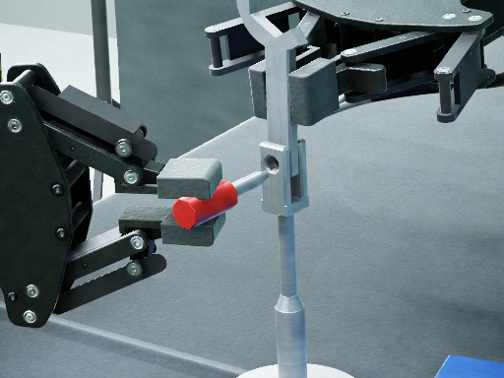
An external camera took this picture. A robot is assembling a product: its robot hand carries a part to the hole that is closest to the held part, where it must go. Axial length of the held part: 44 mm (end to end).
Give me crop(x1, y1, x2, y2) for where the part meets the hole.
crop(190, 90, 320, 220)
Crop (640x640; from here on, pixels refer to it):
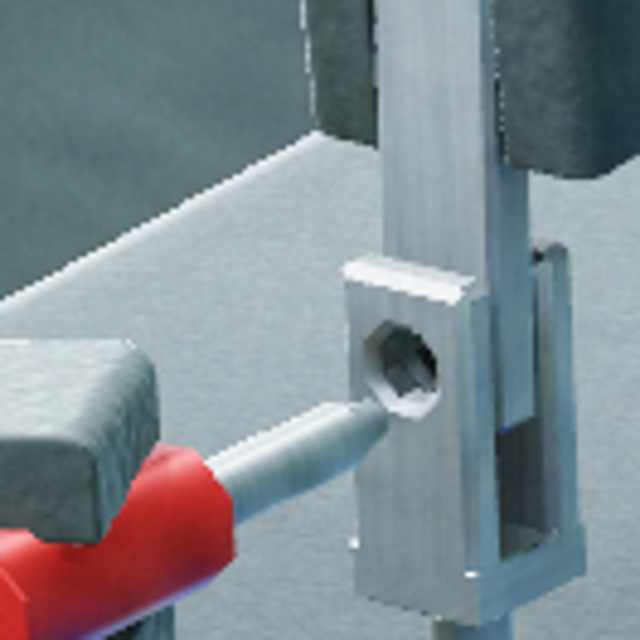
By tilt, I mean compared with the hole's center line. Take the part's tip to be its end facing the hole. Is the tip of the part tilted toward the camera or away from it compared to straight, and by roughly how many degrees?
Away from the camera, 2.4°
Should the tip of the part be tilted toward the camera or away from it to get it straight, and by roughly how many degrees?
Toward the camera, 2.4°
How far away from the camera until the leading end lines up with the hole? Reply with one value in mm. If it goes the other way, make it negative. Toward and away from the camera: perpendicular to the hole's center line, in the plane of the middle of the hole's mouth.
4.3
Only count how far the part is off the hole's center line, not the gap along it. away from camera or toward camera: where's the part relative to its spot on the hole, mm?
toward camera, 4.3 mm
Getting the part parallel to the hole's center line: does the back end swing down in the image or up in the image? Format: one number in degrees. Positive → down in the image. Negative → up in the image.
-0.9
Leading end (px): (377, 418)
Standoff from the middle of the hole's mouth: 8.6 mm
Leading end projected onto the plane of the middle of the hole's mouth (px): (455, 382)
